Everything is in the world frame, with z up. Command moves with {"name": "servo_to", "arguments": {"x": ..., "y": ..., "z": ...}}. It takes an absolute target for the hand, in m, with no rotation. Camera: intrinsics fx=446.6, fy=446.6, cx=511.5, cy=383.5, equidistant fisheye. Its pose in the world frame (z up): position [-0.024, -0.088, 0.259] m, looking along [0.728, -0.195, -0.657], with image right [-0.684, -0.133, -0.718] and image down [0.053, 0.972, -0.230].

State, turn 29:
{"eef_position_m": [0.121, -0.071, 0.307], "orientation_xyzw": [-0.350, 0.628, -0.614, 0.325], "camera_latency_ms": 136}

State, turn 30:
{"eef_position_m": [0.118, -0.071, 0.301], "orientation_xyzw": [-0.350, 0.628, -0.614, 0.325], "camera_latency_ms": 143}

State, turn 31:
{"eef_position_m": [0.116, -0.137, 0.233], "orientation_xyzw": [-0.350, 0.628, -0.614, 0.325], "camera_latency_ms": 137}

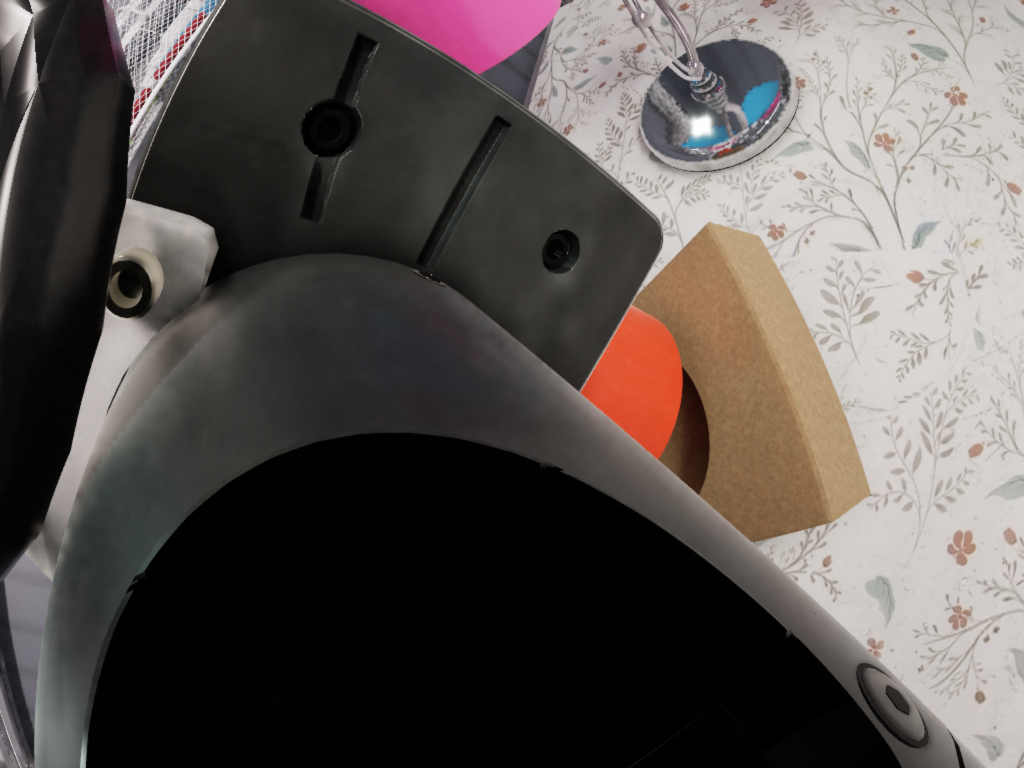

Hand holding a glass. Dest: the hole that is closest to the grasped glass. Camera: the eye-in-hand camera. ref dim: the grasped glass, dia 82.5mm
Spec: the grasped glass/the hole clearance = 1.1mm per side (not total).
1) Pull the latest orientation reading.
[-0.350, 0.628, -0.614, 0.325]
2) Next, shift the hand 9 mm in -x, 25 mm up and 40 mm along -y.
{"name": "servo_to", "arguments": {"x": 0.107, "y": -0.177, "z": 0.258}}
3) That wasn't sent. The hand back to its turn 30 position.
{"name": "servo_to", "arguments": {"x": 0.118, "y": -0.071, "z": 0.301}}
